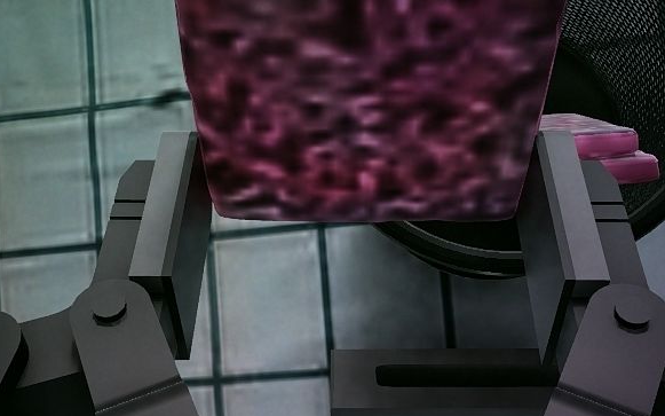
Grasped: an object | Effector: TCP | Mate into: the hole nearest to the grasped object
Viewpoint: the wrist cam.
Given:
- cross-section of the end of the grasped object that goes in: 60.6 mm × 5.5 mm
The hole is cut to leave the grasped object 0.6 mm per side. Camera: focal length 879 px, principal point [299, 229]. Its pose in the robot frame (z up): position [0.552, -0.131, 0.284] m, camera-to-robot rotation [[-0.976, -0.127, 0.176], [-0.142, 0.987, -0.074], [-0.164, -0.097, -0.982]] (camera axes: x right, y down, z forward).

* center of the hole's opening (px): [496, 375]
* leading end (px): [364, 215]
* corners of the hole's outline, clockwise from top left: [375, 364], [615, 363], [620, 386], [375, 387]
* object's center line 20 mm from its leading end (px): [365, 145]
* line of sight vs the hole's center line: 30.9°
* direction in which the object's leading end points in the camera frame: [0.05, 0.63, 0.78]
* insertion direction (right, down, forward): [0.06, 0.63, 0.77]
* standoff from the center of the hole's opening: 6.64 cm
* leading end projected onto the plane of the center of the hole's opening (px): [364, 381]
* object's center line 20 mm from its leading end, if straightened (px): [365, 145]
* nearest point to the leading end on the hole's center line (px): [535, 206]
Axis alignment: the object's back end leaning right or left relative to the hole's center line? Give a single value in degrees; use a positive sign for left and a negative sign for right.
-0.5
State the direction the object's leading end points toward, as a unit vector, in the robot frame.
[0.01, 0.56, -0.83]
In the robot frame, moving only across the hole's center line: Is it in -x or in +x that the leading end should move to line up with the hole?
-x
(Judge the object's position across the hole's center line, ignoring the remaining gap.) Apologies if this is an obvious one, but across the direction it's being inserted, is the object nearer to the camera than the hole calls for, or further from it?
nearer
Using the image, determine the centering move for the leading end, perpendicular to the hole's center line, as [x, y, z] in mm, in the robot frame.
[-32.8, -6.5, -4.4]
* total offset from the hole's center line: 3.37 cm
